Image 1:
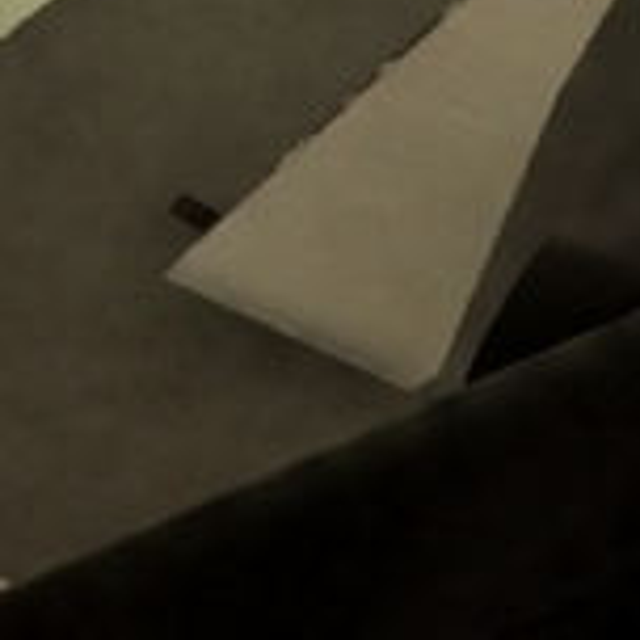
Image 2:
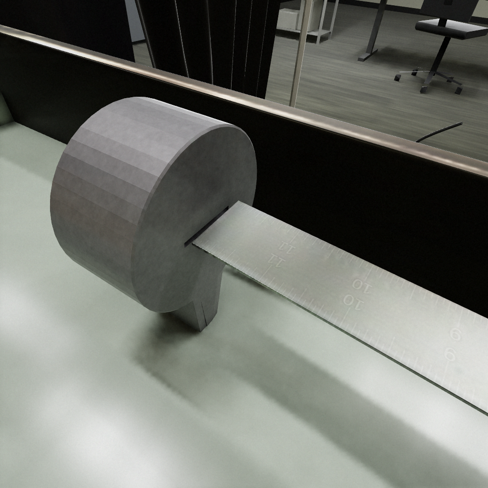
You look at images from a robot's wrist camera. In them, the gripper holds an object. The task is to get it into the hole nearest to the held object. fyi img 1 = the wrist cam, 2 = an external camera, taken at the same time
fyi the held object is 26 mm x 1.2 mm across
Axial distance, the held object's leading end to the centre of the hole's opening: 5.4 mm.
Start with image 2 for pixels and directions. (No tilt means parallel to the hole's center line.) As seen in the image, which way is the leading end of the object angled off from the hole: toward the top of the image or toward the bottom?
top

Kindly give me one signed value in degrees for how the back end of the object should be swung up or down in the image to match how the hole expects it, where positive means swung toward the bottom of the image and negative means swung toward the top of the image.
-2.3°

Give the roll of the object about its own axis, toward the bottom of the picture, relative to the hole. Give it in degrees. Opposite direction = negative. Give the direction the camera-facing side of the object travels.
+5.8

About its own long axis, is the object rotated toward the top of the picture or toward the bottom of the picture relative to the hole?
Down

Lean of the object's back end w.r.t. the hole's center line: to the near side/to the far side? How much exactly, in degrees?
Near side, 2.0°

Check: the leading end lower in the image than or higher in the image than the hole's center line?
Higher

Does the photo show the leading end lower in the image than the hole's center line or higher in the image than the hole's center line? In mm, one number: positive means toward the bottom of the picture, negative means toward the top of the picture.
-2.7

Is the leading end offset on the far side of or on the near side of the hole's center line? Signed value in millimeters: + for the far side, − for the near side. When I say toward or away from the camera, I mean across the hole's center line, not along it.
-6.0

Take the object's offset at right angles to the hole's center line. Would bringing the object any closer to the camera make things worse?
Yes
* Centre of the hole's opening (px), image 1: [297, 273]
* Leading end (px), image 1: [290, 329]
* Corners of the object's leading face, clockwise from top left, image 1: [166, 265], [416, 381], [411, 392], [160, 276]
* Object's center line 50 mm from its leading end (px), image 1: [437, 220]
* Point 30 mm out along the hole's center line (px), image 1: [363, 200]
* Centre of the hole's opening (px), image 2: [208, 225]
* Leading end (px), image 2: [216, 221]
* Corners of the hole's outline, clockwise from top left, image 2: [184, 243], [228, 205], [228, 210], [184, 248]
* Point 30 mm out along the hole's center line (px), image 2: [279, 259]
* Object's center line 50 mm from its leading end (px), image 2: [352, 291]
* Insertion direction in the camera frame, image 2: [-0.85, -0.40, 0.35]
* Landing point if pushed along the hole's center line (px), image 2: [203, 215]
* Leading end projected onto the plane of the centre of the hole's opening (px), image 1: [279, 341]
